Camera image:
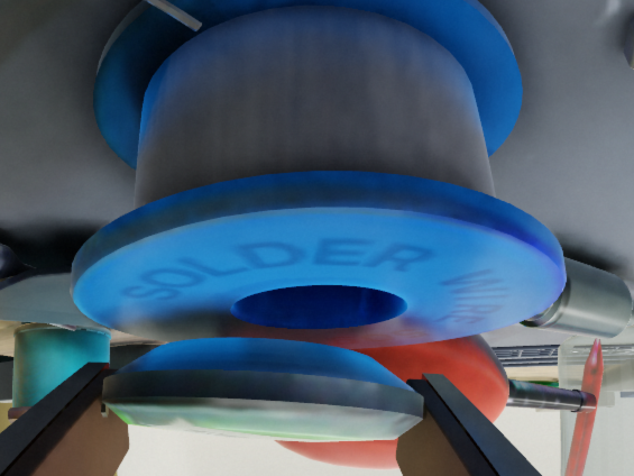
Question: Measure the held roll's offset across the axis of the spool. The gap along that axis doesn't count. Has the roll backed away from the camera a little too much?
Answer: Yes

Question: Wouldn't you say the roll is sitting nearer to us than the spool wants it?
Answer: No

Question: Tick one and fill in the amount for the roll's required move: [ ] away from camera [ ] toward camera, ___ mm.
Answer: Toward camera, 18.8 mm

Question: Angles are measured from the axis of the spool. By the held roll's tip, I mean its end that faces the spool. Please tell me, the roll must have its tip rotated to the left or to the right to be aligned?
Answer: To the left.

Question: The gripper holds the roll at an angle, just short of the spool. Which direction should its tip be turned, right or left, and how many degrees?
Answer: Left, 4 degrees

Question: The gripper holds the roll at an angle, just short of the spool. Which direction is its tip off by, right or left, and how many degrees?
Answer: Right, 4 degrees

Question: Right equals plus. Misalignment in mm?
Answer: -7.4 mm

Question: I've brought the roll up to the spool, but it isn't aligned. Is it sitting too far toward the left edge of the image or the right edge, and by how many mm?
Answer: The left edge, 7.4 mm

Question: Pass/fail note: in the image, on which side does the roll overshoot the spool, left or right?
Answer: Left
